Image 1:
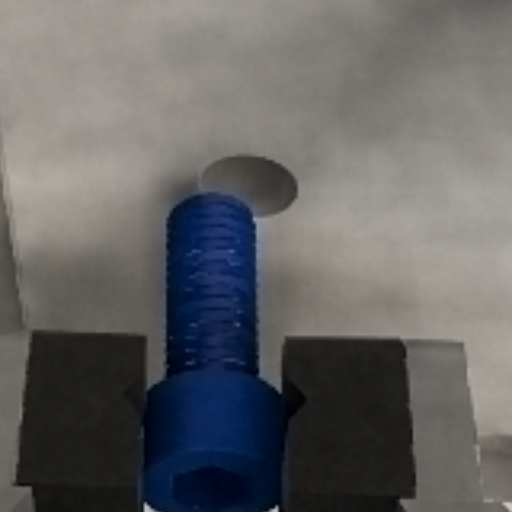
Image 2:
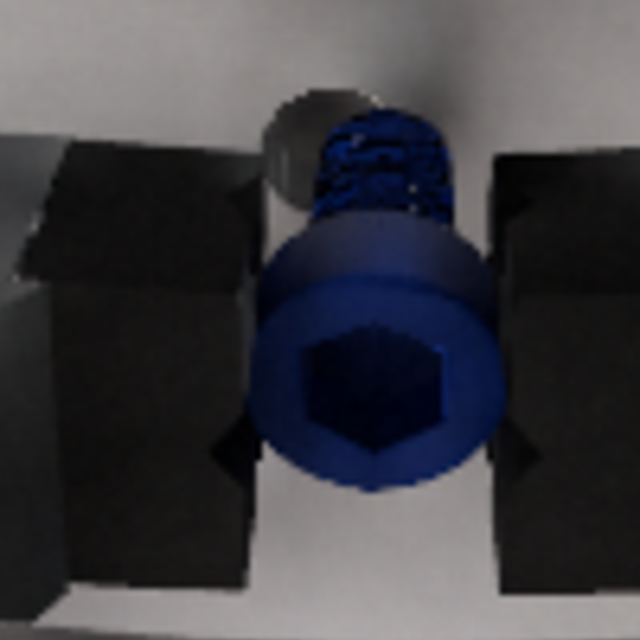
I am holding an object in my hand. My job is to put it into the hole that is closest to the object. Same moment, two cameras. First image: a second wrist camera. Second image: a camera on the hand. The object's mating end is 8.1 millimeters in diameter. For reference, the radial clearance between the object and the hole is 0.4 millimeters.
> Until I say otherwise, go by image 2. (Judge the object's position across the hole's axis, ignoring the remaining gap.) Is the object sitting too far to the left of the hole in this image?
No

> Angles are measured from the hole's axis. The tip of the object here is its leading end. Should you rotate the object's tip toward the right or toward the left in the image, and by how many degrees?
Toward the left, 6°

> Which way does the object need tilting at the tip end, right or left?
Left

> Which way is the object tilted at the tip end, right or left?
Right
